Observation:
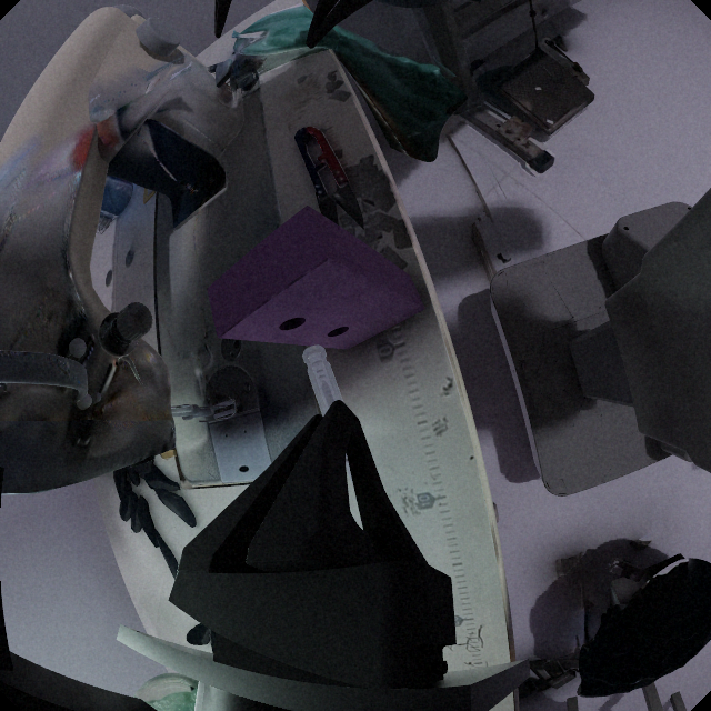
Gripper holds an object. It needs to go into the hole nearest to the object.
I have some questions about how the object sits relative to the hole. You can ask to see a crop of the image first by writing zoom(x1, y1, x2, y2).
zoom(240, 250, 380, 390)
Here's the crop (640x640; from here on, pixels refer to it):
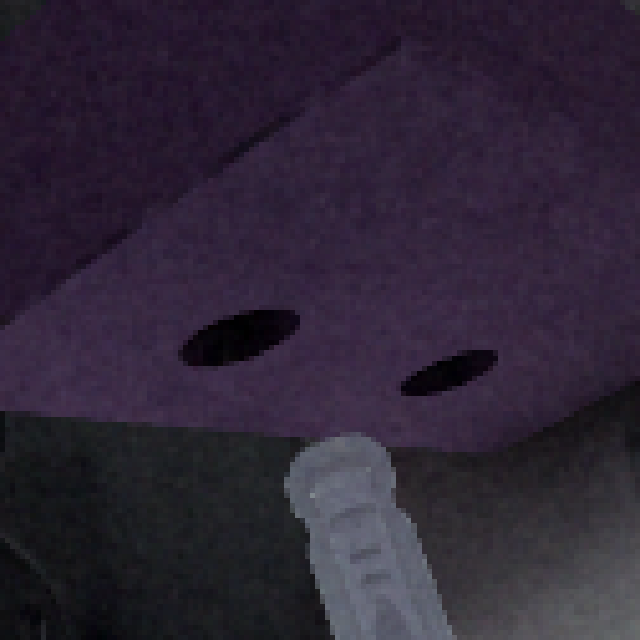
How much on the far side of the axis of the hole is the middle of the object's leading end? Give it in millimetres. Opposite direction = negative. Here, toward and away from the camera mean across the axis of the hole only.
-2
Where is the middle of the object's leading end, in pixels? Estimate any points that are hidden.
[329, 450]
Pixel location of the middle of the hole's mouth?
[240, 338]
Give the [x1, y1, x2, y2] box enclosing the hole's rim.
[179, 308, 299, 367]
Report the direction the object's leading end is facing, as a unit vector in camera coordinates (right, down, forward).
[-0.34, -0.91, 0.22]
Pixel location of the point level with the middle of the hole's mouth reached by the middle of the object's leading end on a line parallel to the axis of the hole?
[283, 316]
